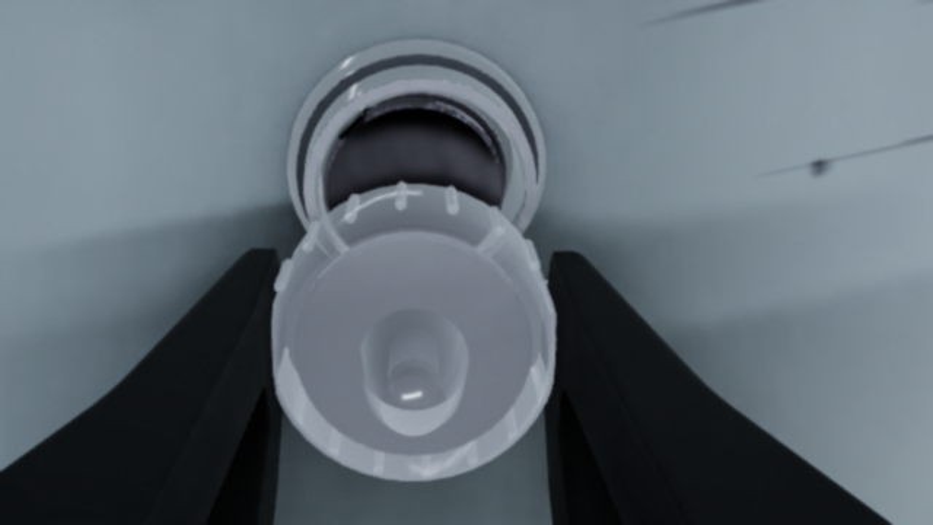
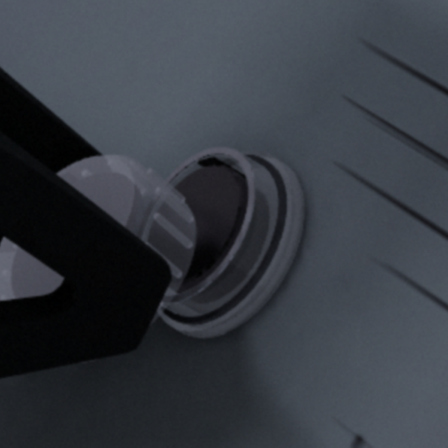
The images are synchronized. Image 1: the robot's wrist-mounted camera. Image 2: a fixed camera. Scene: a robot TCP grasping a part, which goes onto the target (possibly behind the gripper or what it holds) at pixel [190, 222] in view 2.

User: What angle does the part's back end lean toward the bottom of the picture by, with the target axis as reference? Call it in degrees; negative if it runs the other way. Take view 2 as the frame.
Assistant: -9
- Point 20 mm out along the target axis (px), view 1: (427,277)
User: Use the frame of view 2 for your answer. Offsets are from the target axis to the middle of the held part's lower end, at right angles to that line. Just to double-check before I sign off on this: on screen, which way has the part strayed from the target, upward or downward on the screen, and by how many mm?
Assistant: Downward, 12.4 mm
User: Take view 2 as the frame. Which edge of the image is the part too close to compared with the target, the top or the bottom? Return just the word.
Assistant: bottom
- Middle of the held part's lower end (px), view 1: (414,314)
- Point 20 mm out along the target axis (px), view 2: (92,165)
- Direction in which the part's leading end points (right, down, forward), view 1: [-0.05, -0.30, 0.95]
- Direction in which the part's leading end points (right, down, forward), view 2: [0.64, 0.58, 0.50]
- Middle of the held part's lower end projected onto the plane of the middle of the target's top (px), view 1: (412,298)
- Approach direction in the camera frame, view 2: [0.73, 0.45, 0.52]
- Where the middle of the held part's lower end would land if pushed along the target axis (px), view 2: (135,287)
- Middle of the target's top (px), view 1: (415,193)
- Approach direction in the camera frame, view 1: [-0.10, -0.44, 0.89]
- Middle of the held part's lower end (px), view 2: (117,277)
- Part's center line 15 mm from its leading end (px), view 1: (413,368)
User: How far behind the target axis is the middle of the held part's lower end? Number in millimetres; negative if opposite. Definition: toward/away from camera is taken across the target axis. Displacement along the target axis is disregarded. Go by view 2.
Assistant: 3.9
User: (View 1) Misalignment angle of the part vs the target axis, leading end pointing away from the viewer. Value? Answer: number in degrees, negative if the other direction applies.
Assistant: 9
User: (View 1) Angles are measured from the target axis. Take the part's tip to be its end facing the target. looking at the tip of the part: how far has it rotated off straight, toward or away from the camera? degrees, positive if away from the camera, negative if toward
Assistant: +9°
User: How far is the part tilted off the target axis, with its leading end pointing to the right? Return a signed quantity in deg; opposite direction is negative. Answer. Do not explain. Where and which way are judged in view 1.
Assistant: 2
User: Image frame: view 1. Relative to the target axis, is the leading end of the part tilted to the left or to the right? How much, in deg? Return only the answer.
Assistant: 2 deg right
